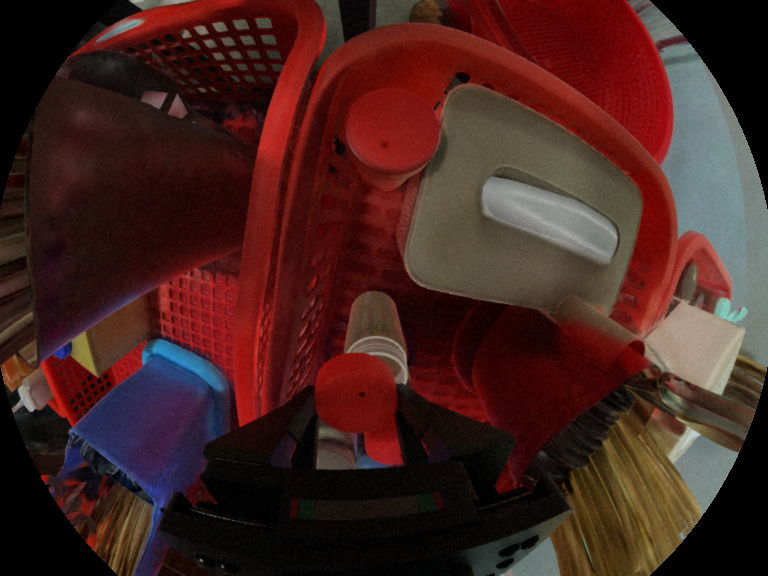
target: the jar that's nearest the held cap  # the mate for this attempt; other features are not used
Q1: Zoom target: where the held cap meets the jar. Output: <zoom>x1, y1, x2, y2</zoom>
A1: <zoom>260, 270, 450, 460</zoom>
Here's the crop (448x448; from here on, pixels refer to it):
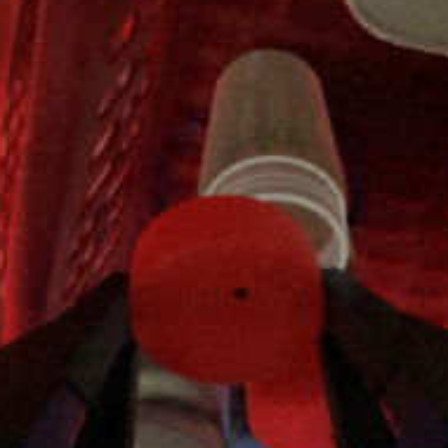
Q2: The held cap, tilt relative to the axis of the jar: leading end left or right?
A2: Left
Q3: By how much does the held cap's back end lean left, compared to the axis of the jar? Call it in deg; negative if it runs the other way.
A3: -4
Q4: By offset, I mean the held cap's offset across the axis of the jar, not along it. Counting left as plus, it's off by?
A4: 11.3 mm
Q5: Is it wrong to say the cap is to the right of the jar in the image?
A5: Yes
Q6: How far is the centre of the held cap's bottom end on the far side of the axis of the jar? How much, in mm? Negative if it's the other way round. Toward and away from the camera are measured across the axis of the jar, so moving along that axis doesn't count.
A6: 1.9
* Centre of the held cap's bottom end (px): [225, 273]
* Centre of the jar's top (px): [274, 257]
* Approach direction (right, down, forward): [-0.05, -0.30, 0.95]
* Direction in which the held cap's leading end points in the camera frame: [-0.12, -0.29, 0.95]
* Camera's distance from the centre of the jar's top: 15.0 cm
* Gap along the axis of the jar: 4.0 mm
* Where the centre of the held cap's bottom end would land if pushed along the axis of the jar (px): [225, 263]
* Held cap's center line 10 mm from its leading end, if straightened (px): [223, 301]
